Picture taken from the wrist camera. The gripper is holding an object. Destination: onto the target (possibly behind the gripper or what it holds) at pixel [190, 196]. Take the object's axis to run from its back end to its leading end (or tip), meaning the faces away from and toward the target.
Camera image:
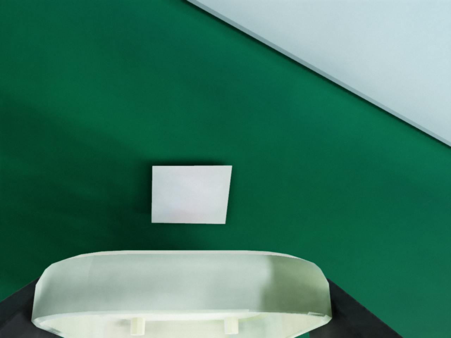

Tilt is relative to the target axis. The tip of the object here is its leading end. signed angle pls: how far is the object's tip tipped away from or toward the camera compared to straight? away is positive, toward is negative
-29°
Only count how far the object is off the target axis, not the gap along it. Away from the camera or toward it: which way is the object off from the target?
away
